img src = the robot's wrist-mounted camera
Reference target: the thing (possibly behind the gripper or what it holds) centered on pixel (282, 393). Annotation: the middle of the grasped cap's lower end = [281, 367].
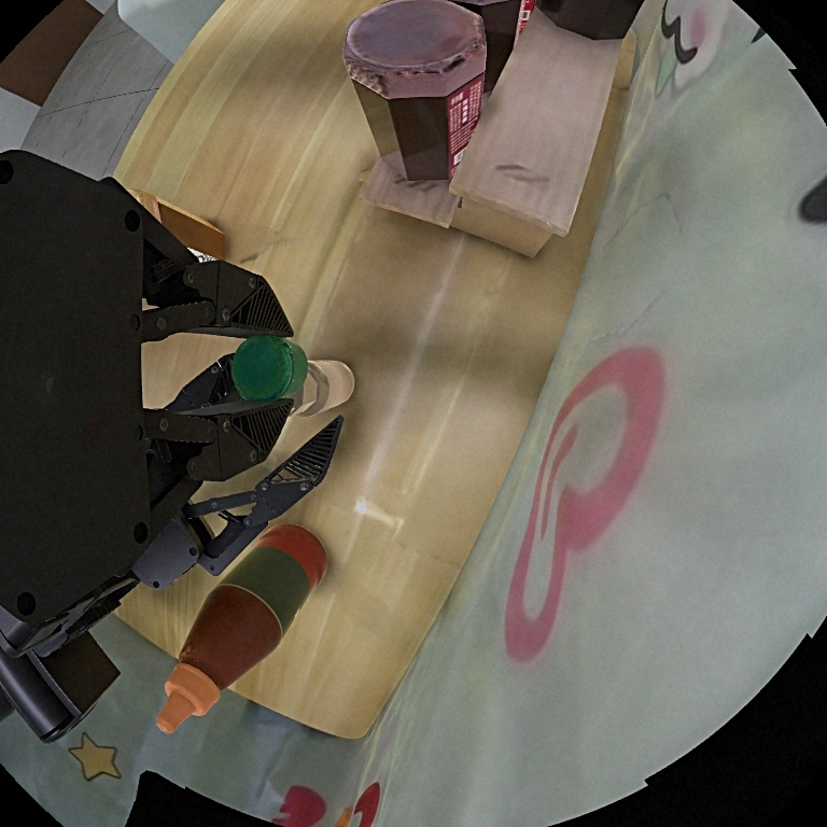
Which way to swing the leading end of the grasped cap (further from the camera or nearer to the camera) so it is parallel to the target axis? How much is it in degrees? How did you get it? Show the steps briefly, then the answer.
If it were straight, the grasped cap would be seen about 26° from end-on
It's seen about 26° from end-on
Its back end leans 26 - 26 = 0°
So: 0°
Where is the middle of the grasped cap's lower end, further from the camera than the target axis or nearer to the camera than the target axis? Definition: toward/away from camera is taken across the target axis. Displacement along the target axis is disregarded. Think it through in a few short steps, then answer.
Leading end at [281, 367], target at [282, 393]
Gap along the axis ≈ 5.4 mm
Pushed straight on, it lands at [285, 367]
Its miss has a component of 5.6 px nearer to the camera
Scale that way ≈ 1.55 px/mm
Offset = 5.6 / 1.55 = 3.6 mm
So: nearer
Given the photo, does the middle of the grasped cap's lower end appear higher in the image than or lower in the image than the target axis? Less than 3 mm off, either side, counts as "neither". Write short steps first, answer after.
Leading end at [281, 367], target at [282, 393]
Gap along the axis ≈ 5.4 mm
Pushed straight on, it lands at [285, 367]
Its miss has a component of 25.1 px toward the top of the picture
Scale that way ≈ 1.74 px/mm
Offset = 25.1 / 1.74 = 14.4 mm
So: higher
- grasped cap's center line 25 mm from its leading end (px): [259, 368]
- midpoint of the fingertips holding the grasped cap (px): [271, 368]
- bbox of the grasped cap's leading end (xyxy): [255, 338, 308, 397]
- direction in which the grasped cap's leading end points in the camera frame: [0.10, -0.13, 0.99]
